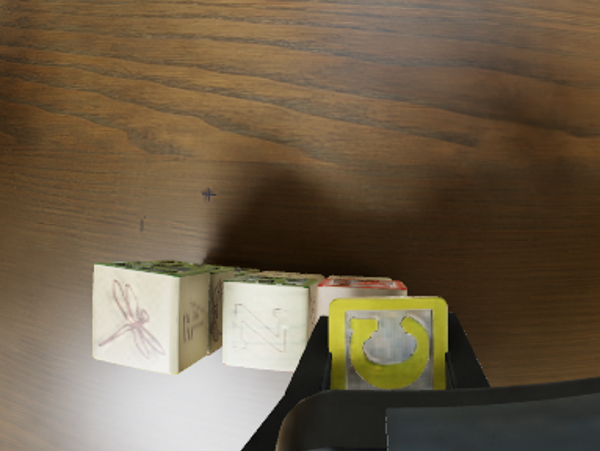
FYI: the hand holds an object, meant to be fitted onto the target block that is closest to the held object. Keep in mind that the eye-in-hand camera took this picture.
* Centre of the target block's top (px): [360, 331]
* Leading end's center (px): [384, 343]
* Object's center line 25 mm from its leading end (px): [388, 353]
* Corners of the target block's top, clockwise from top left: [318, 284], [406, 288], [402, 376], [315, 372]
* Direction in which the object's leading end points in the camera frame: [-0.01, 0.30, 0.95]
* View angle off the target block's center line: 11°
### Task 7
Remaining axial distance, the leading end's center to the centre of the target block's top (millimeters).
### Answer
Unclear from nearly end-on: roughly 7 to 25 mm. A look from the side would help.
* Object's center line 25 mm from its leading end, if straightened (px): [387, 364]
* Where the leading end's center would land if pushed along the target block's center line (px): [383, 337]
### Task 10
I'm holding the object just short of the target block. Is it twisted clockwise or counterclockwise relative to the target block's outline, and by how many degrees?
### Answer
Counterclockwise, 3 degrees.
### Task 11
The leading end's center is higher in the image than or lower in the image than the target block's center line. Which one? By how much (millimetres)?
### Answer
Lower, 2.0 mm
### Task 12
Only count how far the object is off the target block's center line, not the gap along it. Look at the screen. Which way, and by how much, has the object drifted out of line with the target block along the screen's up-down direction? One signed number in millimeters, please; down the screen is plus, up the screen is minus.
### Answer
+2.0 mm
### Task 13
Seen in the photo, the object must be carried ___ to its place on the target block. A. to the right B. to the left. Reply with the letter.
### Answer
B
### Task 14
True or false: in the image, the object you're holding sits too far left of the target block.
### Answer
False
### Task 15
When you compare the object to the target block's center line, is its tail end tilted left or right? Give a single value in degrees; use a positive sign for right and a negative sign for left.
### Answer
+1
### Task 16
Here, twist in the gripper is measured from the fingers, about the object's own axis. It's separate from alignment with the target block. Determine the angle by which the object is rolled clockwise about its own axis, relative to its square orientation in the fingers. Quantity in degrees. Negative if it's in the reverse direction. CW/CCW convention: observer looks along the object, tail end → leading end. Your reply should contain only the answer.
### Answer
-1
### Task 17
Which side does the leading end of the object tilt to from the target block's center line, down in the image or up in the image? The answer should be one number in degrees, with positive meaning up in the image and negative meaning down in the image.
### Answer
-6
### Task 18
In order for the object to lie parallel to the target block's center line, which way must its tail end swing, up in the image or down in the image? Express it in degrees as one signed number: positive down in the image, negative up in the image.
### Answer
+6
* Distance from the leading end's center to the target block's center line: 7.9 mm
